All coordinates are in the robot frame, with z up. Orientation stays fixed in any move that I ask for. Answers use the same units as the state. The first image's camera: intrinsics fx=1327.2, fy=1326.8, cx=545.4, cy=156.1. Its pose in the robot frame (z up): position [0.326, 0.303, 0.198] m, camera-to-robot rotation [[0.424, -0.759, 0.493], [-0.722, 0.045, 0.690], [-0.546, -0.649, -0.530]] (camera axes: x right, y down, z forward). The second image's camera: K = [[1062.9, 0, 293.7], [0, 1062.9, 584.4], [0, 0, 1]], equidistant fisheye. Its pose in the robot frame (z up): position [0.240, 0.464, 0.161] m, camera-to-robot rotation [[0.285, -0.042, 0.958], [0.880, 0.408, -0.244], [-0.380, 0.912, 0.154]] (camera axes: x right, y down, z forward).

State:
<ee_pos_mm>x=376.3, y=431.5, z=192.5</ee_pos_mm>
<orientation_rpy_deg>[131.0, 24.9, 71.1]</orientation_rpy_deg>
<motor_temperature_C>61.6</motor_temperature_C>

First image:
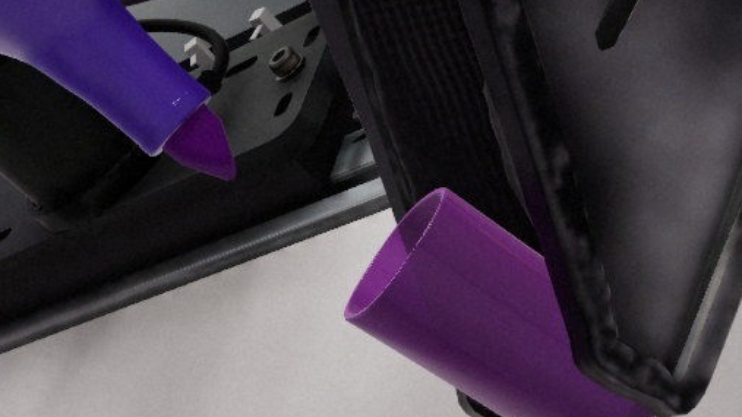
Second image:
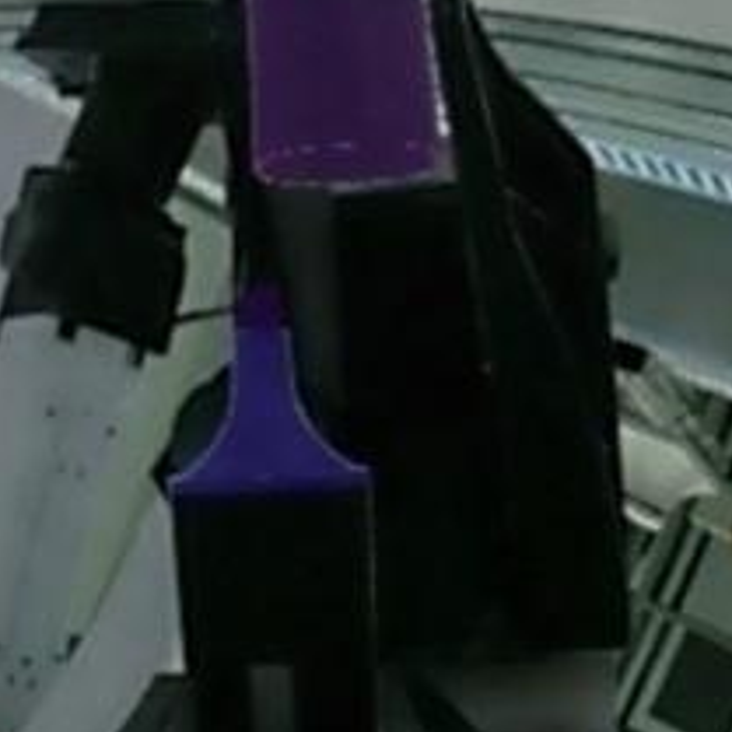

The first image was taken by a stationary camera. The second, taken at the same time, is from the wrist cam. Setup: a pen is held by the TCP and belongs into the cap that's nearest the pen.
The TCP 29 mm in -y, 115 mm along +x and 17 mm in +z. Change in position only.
x=115.0, y=-29.0, z=17.0
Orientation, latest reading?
[131.0, 24.9, 71.1]
